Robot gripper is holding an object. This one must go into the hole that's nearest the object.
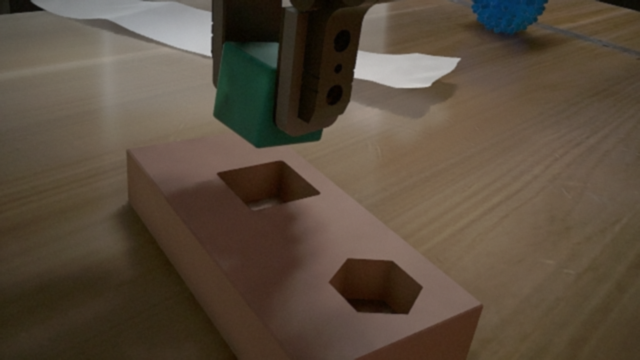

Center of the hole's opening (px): (268, 183)
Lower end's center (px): (266, 129)
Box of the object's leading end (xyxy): [210, 112, 322, 150]
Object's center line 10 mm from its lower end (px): (272, 101)
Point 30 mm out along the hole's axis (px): (275, 104)
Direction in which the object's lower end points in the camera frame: [-0.21, 0.88, 0.42]
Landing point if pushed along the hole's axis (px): (261, 189)
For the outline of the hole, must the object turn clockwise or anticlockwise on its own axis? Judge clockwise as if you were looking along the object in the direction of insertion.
Clockwise
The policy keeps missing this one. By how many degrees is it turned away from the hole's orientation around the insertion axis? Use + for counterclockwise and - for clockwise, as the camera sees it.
6°
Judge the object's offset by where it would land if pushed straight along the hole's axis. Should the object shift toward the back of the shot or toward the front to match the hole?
Toward the back
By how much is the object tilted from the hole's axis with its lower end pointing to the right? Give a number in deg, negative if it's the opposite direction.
-6
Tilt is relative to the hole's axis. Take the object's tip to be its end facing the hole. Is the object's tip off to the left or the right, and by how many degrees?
The left, 6°
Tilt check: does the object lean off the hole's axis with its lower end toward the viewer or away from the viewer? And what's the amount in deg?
Toward, 4°
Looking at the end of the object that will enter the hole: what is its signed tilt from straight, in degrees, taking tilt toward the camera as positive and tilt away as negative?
4°
